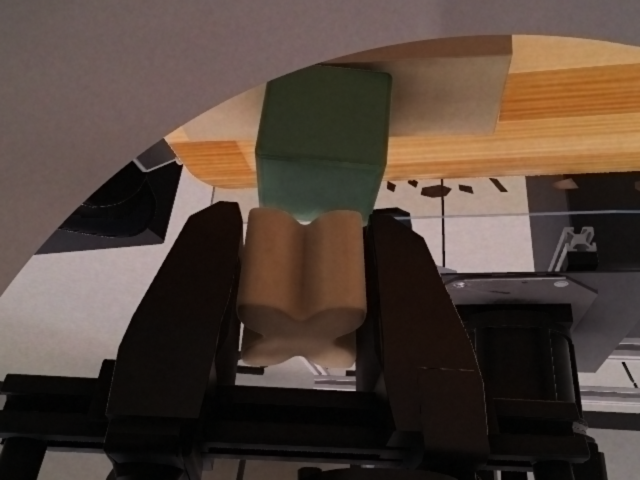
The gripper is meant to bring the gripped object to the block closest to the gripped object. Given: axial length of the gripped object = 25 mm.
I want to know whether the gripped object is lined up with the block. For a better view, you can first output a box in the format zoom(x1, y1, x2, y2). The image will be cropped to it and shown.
zoom(150, 110, 510, 470)
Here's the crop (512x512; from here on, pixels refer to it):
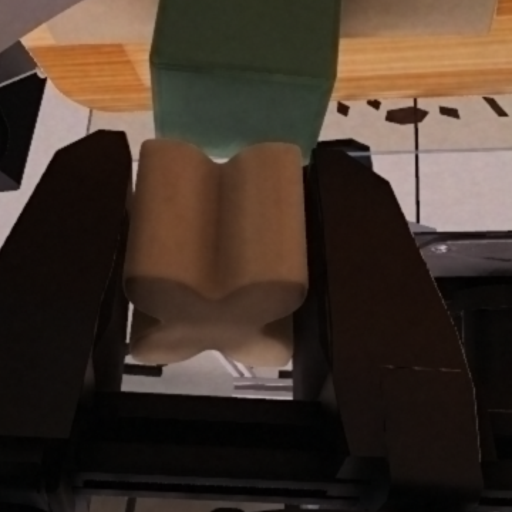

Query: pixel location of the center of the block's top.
(236, 122)

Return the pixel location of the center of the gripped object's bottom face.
(218, 190)

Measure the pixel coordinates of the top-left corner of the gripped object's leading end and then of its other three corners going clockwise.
(139, 132), (303, 140), (286, 239), (145, 233)

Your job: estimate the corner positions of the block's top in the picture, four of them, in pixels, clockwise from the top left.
(147, 62), (335, 83), (308, 171), (154, 154)

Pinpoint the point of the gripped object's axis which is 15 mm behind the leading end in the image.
(215, 267)

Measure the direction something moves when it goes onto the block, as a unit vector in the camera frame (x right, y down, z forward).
[0.09, -0.89, 0.45]

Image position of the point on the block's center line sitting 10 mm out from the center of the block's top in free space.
(230, 174)

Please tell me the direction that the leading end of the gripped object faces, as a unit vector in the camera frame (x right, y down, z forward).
[0.01, -0.76, 0.65]

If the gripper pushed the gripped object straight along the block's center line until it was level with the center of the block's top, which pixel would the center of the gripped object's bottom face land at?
(226, 120)

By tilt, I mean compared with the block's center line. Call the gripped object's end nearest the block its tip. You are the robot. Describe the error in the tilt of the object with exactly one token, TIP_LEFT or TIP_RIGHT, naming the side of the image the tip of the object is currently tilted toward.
TIP_LEFT

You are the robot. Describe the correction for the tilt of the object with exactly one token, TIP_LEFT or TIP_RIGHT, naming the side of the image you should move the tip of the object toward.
TIP_RIGHT

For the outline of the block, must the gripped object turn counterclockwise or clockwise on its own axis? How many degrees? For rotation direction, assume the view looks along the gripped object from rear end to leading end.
1° clockwise

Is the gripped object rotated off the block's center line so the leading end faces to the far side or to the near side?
far side

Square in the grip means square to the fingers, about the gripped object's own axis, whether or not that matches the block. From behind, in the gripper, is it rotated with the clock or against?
against

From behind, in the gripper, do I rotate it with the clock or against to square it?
with
